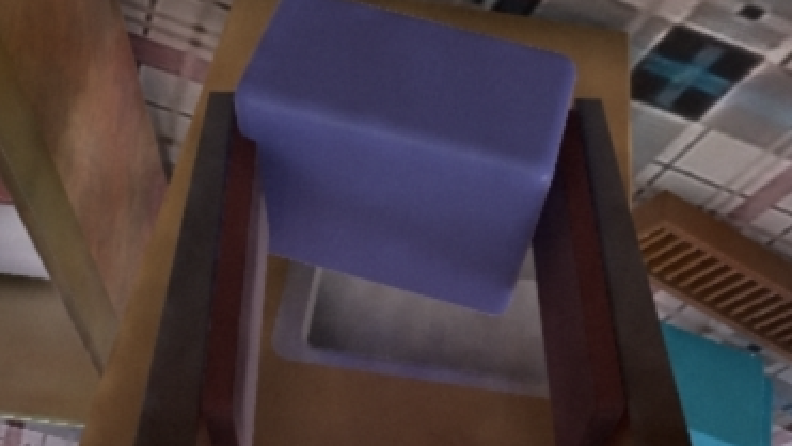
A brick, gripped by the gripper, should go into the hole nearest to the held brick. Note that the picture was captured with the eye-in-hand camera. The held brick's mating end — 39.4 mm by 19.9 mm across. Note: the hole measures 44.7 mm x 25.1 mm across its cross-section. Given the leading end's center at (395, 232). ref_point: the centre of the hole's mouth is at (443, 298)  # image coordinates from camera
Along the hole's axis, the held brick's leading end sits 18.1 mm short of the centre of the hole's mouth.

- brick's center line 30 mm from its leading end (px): (406, 120)
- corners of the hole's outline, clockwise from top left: (326, 217), (575, 254), (571, 386), (298, 346)
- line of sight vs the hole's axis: 29 degrees
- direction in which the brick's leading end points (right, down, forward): [-0.07, 0.56, 0.82]
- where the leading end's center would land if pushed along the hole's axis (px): (388, 289)
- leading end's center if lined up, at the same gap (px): (455, 241)
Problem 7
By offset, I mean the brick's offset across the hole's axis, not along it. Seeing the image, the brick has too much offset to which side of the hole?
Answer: The left
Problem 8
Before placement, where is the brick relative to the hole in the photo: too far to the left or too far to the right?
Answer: It's too far to the left.
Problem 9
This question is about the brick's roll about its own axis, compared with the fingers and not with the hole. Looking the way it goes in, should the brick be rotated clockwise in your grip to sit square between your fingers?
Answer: No
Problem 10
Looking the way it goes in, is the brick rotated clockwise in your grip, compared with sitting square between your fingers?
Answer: Yes
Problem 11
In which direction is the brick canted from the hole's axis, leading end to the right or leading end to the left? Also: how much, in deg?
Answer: 0 degrees
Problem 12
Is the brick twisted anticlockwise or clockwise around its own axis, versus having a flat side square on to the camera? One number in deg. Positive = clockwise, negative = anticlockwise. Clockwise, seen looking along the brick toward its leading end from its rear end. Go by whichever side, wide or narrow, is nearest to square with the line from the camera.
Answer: 11
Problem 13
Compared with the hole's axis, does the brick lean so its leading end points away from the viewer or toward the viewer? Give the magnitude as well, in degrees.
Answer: away, 3 degrees
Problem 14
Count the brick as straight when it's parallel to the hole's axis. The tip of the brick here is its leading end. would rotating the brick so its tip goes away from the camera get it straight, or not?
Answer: no
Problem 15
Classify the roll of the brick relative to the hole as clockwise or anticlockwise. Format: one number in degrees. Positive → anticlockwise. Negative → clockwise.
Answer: -8
